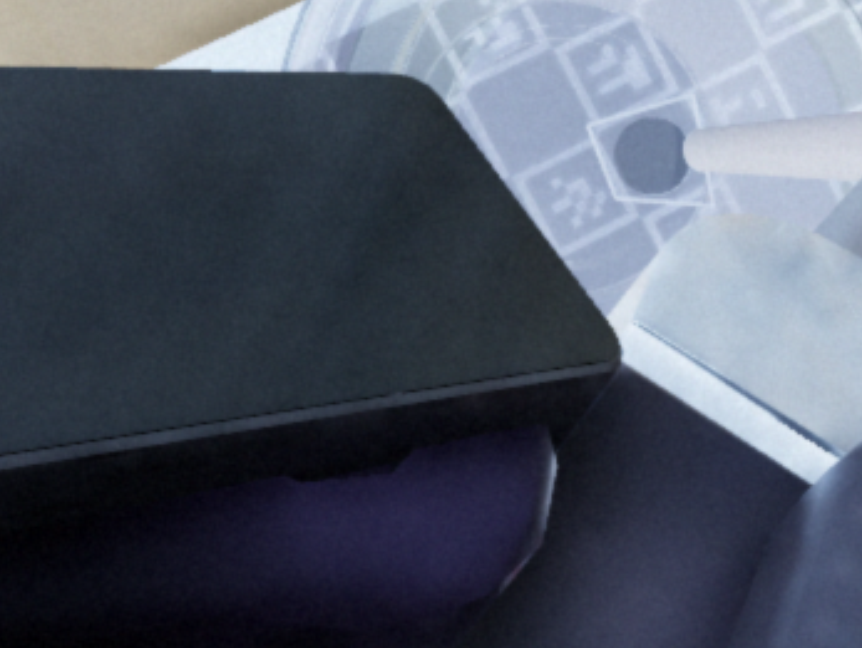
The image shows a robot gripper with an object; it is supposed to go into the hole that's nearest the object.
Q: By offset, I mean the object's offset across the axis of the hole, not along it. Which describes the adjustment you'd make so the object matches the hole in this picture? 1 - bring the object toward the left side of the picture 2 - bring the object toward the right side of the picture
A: 1
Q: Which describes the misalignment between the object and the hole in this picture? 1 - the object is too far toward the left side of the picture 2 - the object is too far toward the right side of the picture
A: 2
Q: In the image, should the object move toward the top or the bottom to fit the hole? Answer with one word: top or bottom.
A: bottom
